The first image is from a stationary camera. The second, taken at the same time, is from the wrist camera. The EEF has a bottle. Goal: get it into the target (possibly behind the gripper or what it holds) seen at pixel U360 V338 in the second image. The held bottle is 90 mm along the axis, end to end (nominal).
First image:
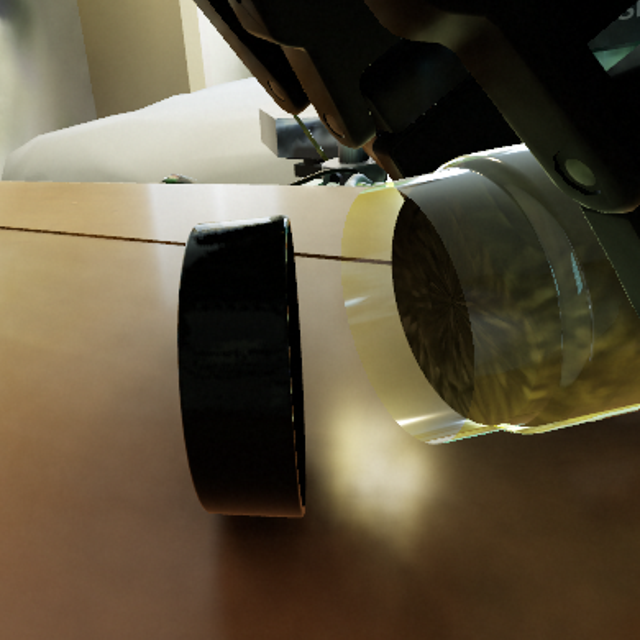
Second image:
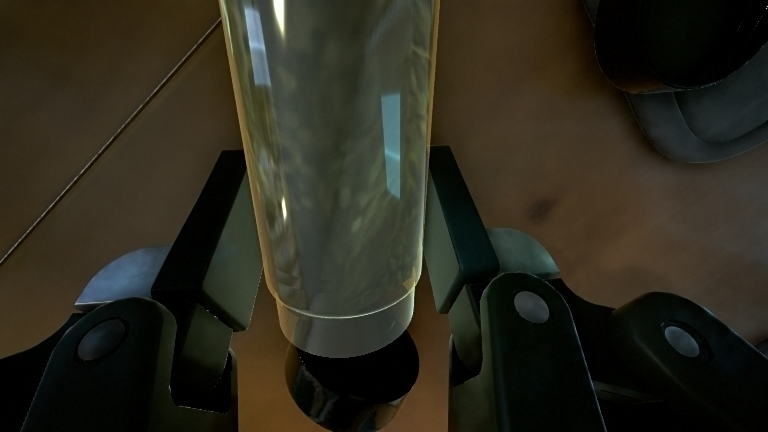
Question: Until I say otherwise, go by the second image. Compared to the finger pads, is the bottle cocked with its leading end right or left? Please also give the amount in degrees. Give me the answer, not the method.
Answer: 1 deg left
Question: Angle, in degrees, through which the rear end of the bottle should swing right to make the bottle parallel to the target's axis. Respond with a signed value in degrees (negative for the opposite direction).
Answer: 20
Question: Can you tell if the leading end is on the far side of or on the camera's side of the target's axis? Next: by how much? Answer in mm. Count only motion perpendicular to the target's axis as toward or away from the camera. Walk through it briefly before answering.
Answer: The second image: leading end at [348, 302], target at [360, 338]
The first image: leading end at [396, 314], target at [297, 363]
Let g be the gap along the axis, d the offset away from the second image's camera, and s the offset to the right in the second image
s ≈ -8.1 mm
In the second image it looks 7.3 mm out along the axis: 0.76 g + 0.65 d + 0.04 s = 7.3
In the first image it looks -7.0 mm across the axis (down is positive): 0.98 d + 0.2 s = -7.0
Solving: g = 14.7 mm, d = -5.5 mm
Final answer: 5.5 mm to the camera's side
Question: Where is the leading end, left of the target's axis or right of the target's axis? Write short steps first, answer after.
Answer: Leading end at [348, 302], target at [360, 338]
Gap along the axis ≈ 14.7 mm
Pushed straight in, it lands at [333, 339]
Its miss has a component of 24.5 px left
Scale that way ≈ 3.02 px/mm
Offset = 24.5 / 3.02 = 8.1 mm
Final answer: left
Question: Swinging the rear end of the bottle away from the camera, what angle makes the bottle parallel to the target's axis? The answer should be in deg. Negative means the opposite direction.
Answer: 7
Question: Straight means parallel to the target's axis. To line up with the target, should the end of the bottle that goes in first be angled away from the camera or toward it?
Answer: toward
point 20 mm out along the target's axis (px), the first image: [444, 358]
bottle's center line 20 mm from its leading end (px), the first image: [521, 287]
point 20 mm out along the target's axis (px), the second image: [381, 290]
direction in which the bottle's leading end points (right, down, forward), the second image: [-0.01, 0.94, 0.35]
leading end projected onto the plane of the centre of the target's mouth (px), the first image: [296, 319]
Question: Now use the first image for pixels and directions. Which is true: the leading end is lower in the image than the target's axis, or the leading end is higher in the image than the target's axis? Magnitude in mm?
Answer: 6.7 mm higher
